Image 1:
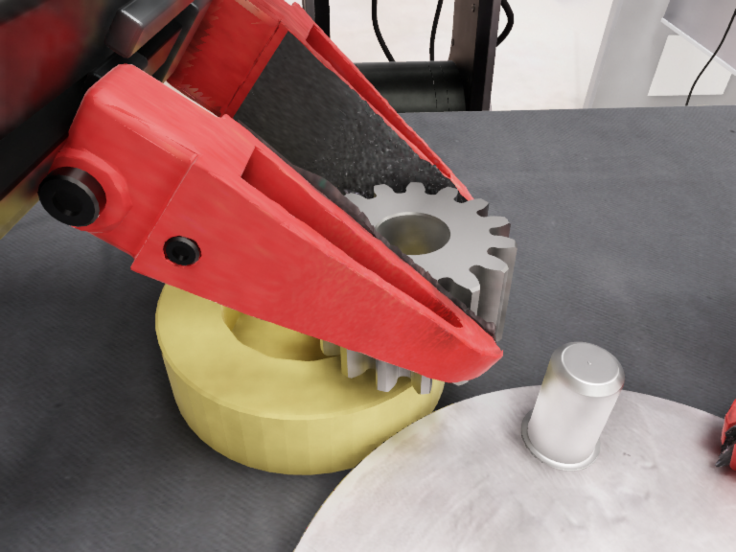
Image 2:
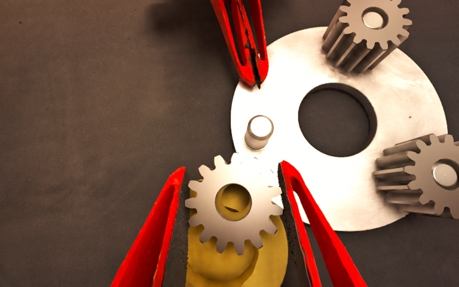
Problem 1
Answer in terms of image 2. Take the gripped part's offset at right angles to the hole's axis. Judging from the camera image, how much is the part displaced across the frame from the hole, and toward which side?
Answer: 10 mm toward the right

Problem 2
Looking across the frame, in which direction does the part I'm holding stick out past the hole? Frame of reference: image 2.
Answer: To the right.

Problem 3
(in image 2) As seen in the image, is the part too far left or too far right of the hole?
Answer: Too far right

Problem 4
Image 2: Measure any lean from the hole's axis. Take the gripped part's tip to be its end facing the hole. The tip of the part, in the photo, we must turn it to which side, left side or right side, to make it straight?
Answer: left

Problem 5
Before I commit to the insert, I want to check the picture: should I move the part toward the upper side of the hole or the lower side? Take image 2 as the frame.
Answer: Move it toward the lower side in the picture.

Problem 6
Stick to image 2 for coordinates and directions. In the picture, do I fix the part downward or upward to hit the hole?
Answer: Fix it downward in the picture.

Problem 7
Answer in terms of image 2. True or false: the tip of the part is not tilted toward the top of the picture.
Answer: False

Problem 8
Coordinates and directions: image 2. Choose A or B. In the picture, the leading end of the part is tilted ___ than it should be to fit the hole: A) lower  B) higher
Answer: B

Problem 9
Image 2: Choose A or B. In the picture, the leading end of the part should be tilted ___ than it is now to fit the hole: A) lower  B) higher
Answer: A
